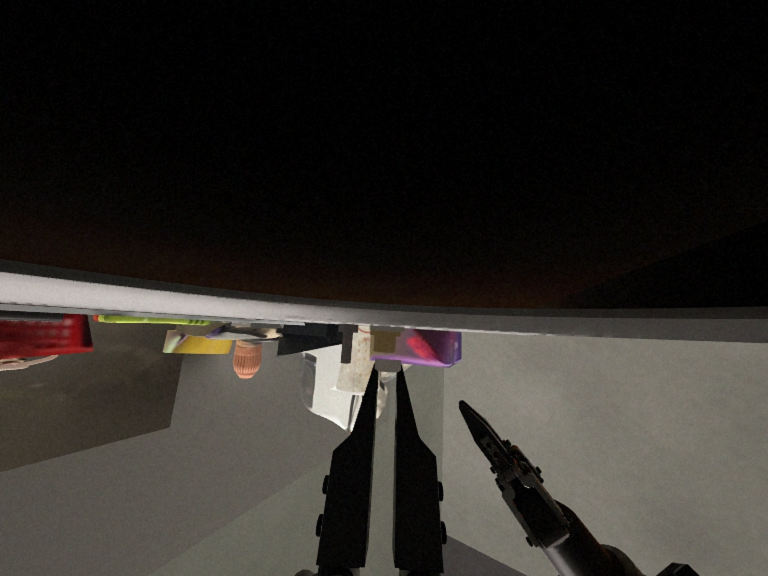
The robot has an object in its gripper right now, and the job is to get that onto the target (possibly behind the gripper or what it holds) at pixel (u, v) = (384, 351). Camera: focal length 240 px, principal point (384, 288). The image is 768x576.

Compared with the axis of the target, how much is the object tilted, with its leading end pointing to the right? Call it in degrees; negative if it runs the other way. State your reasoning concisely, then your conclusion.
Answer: Leading end at (388, 359)
10 mm back along its center line: (387, 383)
If it were straight, that would be at (386, 383)
The difference has a component of 0.3 px to the right
At about 2.29 px/mm, that's 0.3 / 2.29 = 0.1 mm
Its back end leans asin(0.1 / 10) = 1° that way, so its leading end points to the left
So: -1
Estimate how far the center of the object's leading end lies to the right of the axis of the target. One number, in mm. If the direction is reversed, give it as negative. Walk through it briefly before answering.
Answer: Leading end at (388, 359), target at (384, 351)
Gap along the axis ≈ 3.5 mm
Pushed straight on, it lands at (388, 351)
Its miss has a component of 4.2 px to the right
Scale that way ≈ 2.23 px/mm
Offset = 4.2 / 2.23 = 1.9 mm
So: 1.9
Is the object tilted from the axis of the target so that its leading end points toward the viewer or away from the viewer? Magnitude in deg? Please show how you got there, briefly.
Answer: Leading end at (388, 359)
10 mm back along its center line: (387, 383)
If it were straight, that would be at (386, 383)
The difference has a component of 0.8 px toward the viewer
At about 0.53 px/mm, that's 0.8 / 0.53 = 1.5 mm
Its back end leans asin(1.5 / 10) = 9° that way, so its leading end points away from the viewer
So: 9° away
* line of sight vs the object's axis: 89°
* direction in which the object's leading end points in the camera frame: [0.05, -0.95, 0.30]
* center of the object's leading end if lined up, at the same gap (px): (383, 359)
